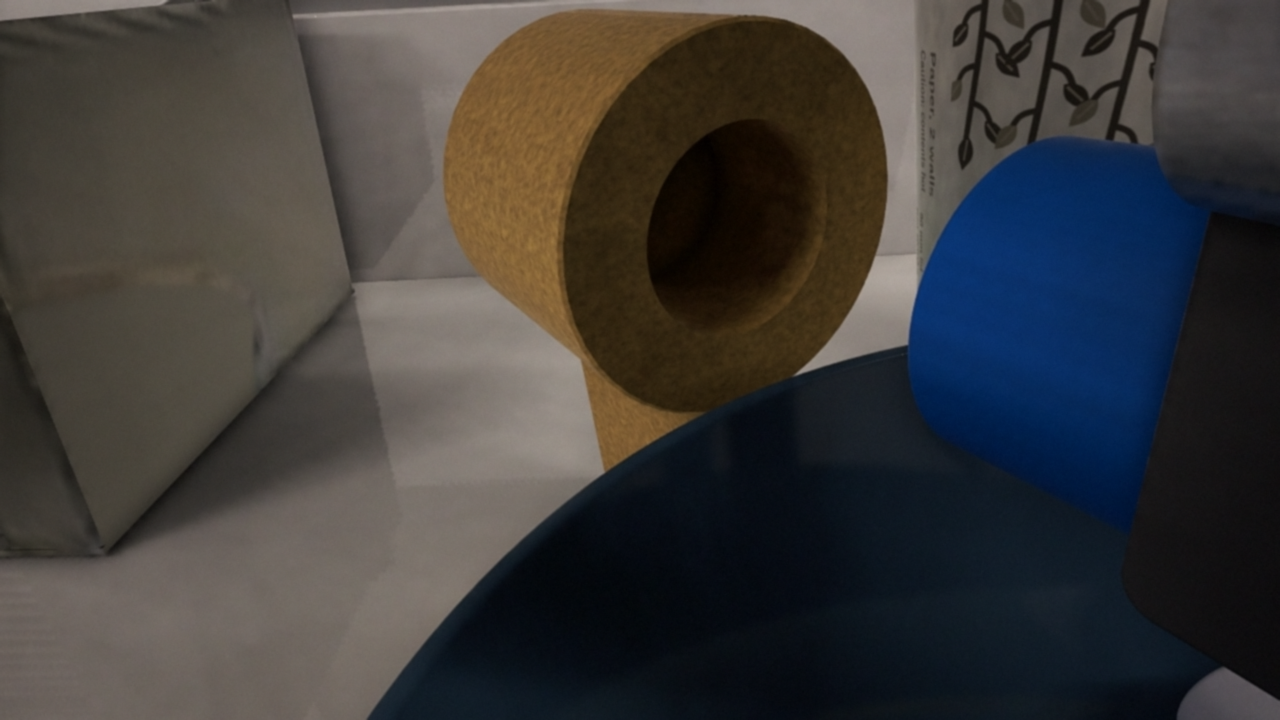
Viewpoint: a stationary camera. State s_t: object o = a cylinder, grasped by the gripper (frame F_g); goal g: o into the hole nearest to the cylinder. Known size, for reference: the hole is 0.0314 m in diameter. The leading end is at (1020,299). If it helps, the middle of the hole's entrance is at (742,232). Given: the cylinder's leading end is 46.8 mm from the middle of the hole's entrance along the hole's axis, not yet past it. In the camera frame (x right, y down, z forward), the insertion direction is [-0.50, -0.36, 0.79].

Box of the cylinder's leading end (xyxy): [903, 135, 1122, 444]
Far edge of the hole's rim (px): (816,259)
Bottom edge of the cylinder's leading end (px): (956,444)
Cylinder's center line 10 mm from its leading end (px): (1124,331)
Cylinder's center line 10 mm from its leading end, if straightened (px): (1123,335)
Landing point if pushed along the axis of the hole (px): (727,197)

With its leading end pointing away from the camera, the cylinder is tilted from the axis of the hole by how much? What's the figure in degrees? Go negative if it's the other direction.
1

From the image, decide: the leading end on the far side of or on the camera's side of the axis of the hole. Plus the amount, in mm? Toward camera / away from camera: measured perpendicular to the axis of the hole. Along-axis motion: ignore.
Camera's side, 4.8 mm

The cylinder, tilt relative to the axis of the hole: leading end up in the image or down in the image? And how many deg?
Down, 2°

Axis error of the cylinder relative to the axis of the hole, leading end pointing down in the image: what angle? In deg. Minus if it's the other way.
2
